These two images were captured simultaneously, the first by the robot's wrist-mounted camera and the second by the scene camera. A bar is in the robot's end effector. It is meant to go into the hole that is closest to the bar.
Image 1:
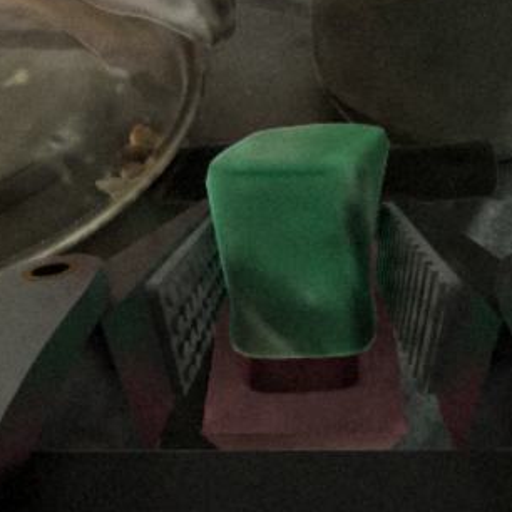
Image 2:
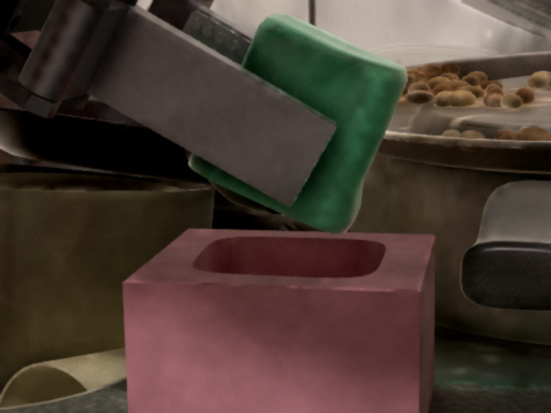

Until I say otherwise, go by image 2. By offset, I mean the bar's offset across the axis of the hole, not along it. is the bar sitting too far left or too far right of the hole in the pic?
too far left
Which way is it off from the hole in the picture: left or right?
Left
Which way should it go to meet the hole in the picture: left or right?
Right
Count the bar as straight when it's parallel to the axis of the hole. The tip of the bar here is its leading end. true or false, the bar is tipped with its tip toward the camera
false
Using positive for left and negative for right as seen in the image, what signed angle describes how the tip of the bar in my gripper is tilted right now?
23°
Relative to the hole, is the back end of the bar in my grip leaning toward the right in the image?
Yes
